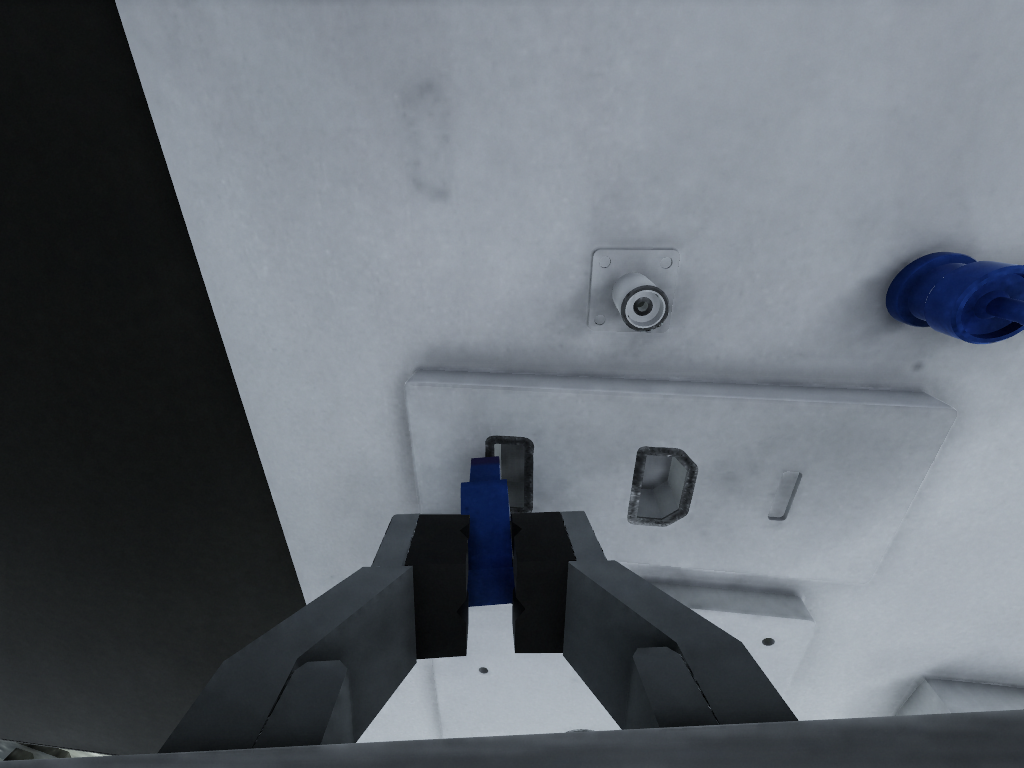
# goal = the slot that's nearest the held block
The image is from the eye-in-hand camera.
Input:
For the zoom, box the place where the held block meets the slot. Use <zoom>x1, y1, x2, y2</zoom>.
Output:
<zoom>370, 420, 640, 690</zoom>
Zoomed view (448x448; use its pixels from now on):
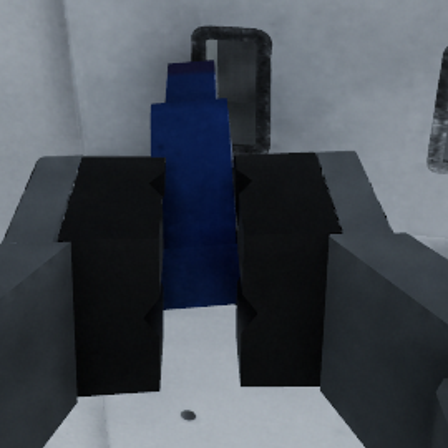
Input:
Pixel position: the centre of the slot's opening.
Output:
x=231, y=95
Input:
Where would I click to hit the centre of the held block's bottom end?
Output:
x=197, y=111
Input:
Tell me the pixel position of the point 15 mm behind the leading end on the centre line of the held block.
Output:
x=197, y=193
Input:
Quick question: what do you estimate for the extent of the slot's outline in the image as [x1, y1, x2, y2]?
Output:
[204, 39, 256, 147]
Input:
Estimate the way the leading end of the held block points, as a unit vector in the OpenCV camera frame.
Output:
[-0.06, -0.44, 0.90]
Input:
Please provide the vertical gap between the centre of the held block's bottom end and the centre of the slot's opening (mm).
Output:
5
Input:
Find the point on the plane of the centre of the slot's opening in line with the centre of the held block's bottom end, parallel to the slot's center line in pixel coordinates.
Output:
x=202, y=91
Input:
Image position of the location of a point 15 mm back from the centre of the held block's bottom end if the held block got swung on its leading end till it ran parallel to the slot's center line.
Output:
x=176, y=189
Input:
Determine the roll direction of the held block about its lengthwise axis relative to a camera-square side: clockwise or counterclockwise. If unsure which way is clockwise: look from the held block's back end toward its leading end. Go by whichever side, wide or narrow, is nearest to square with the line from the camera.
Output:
counterclockwise
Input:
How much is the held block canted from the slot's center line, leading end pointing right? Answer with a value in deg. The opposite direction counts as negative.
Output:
-10
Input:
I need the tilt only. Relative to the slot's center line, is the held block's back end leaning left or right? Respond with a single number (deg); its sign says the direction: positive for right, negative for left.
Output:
+10
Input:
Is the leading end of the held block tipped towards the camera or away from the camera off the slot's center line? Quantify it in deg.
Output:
0 degrees
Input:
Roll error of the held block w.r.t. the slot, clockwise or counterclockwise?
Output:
counterclockwise
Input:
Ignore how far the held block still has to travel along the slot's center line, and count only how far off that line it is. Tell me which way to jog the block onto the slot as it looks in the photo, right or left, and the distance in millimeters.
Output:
Right, 4 millimeters
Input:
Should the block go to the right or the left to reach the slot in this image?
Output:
The right
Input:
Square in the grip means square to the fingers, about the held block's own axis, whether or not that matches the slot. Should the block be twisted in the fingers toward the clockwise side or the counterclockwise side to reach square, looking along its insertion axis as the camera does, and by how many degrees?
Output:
the clockwise side, 6 degrees
